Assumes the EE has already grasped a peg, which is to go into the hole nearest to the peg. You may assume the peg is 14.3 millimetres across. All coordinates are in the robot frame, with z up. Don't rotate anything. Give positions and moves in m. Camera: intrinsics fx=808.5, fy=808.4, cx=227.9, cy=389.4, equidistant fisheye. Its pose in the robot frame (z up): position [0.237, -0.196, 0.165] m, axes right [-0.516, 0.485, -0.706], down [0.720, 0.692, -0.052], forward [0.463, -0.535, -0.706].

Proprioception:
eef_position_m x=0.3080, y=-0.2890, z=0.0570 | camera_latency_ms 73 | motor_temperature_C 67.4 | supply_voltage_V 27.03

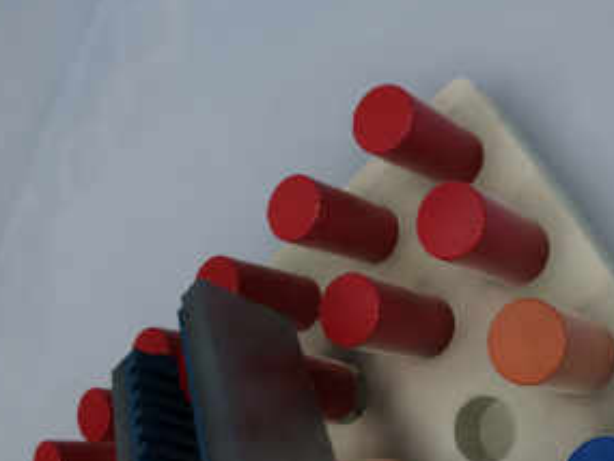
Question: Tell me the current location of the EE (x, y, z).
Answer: x=0.3080, y=-0.2890, z=0.0570
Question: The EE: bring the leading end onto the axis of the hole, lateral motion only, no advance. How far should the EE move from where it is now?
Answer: x=0.0002, y=-0.0001, z=0.0000
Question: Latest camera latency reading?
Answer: 73 ms
